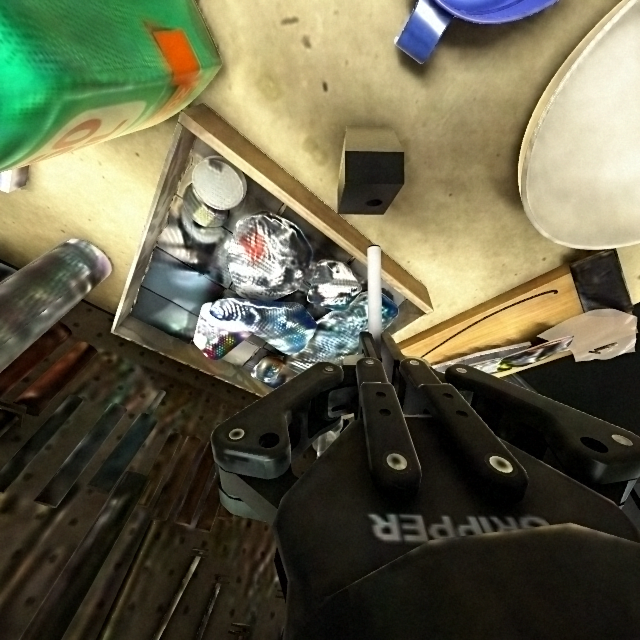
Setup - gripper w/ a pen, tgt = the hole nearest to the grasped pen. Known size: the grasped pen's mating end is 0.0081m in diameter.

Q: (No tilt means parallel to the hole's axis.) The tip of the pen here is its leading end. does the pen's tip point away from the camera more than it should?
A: yes
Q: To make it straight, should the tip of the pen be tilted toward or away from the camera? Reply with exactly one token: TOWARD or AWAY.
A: TOWARD
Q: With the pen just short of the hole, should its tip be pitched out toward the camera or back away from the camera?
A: Out toward the camera
